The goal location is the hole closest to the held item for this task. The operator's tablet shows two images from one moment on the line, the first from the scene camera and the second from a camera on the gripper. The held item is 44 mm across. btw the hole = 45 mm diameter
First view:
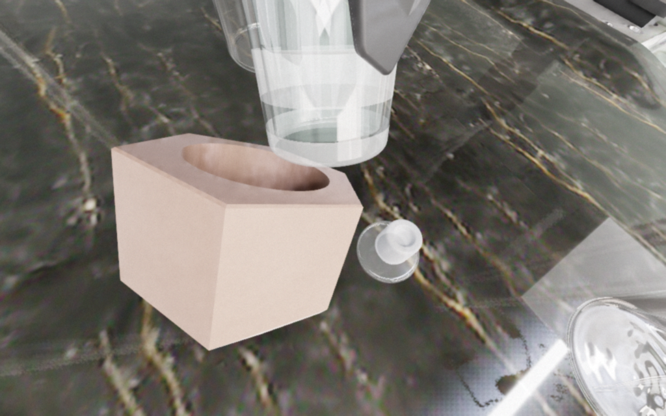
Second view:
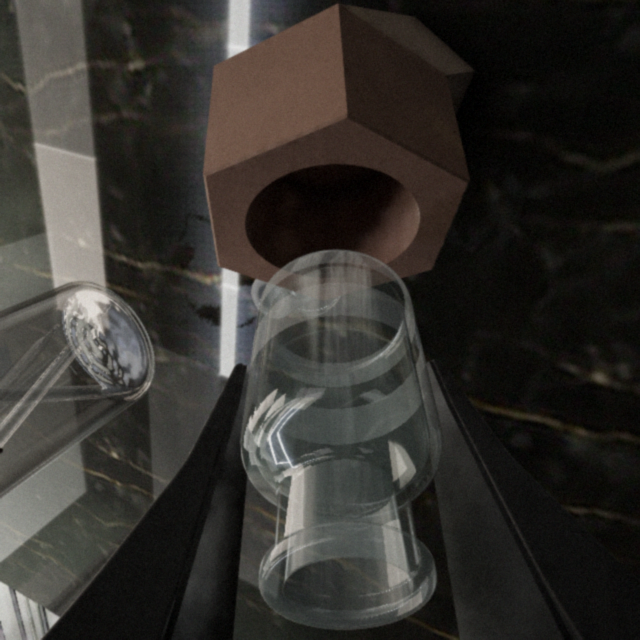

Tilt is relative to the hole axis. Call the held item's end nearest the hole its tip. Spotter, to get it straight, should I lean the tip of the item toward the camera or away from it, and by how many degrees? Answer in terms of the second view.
Toward the camera, 22°
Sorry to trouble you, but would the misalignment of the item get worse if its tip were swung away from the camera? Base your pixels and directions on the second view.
Yes
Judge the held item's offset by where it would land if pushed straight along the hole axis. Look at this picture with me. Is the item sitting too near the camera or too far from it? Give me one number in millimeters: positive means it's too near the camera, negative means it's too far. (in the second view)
-25.2 mm
